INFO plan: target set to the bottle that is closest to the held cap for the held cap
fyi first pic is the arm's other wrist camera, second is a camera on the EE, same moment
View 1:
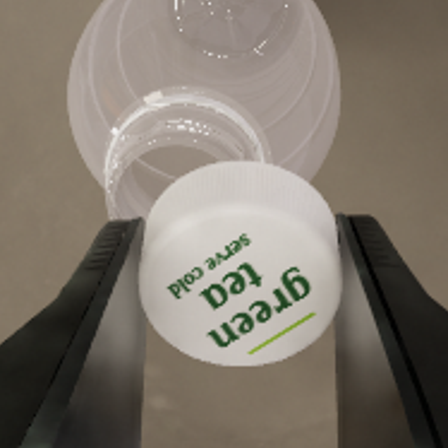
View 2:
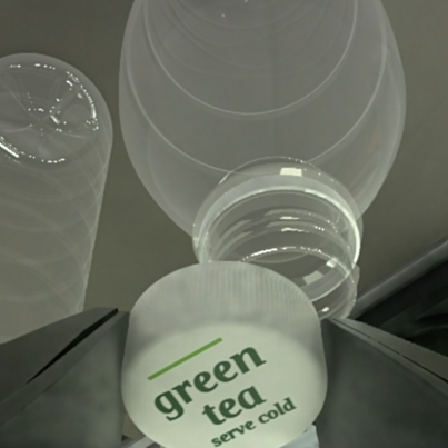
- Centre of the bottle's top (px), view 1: (178, 206)
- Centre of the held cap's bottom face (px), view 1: (240, 245)
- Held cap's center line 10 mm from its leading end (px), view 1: (240, 285)
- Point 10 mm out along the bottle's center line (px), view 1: (172, 233)
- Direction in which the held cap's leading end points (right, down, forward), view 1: [0.02, -0.55, 0.84]
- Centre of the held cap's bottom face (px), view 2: (224, 340)
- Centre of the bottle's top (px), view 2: (285, 300)
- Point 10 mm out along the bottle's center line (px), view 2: (290, 344)
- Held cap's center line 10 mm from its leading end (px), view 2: (224, 385)
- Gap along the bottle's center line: 10.9 mm
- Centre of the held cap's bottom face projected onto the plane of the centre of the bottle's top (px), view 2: (222, 291)
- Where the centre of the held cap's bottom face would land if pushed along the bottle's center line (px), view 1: (242, 215)

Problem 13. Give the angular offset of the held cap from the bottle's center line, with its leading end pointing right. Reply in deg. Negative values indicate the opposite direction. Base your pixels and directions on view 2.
0

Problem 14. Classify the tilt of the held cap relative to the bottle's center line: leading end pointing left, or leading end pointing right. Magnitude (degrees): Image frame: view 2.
0 degrees

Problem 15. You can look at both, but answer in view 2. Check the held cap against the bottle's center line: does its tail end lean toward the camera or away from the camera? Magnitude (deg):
Toward, 7 degrees

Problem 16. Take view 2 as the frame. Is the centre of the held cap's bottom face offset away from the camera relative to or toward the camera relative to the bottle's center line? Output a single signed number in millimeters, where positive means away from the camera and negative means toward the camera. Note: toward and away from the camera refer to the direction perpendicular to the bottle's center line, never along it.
-3.2

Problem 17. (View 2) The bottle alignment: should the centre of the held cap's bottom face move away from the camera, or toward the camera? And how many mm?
Away, 3.2 mm
